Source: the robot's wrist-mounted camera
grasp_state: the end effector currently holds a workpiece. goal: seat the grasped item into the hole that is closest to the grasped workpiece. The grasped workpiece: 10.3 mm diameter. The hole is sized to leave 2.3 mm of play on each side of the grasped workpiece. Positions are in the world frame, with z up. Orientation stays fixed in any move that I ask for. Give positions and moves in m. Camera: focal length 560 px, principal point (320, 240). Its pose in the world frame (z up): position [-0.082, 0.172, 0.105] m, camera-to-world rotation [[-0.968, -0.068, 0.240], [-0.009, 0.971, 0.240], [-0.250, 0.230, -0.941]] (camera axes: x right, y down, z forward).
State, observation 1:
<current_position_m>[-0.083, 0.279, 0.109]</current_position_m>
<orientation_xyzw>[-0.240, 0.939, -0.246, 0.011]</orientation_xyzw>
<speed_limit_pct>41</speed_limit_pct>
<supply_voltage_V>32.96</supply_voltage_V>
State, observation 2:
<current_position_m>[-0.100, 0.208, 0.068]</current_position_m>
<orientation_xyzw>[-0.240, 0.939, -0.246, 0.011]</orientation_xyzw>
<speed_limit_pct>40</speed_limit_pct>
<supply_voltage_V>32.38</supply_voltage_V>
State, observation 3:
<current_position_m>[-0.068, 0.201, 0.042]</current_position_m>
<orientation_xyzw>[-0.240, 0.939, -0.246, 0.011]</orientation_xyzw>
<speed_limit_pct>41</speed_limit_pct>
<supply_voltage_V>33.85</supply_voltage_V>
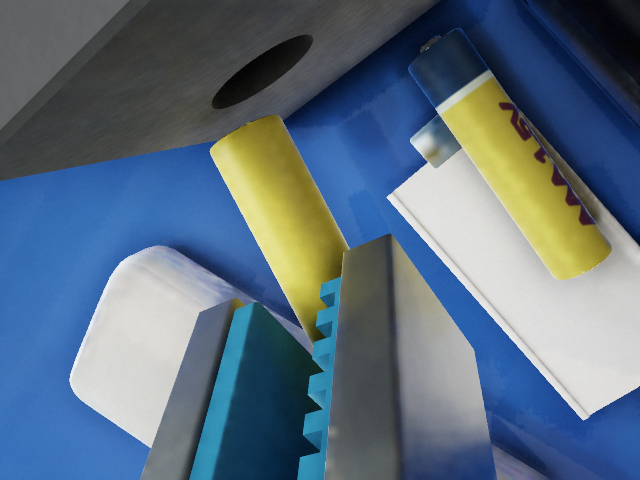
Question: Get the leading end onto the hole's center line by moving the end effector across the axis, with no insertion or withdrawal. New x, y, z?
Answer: [-0.074, 0.197, 0.044]

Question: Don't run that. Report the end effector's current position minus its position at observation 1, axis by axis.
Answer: [0.015, -0.078, -0.067]

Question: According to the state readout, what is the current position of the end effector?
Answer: [-0.068, 0.201, 0.042]
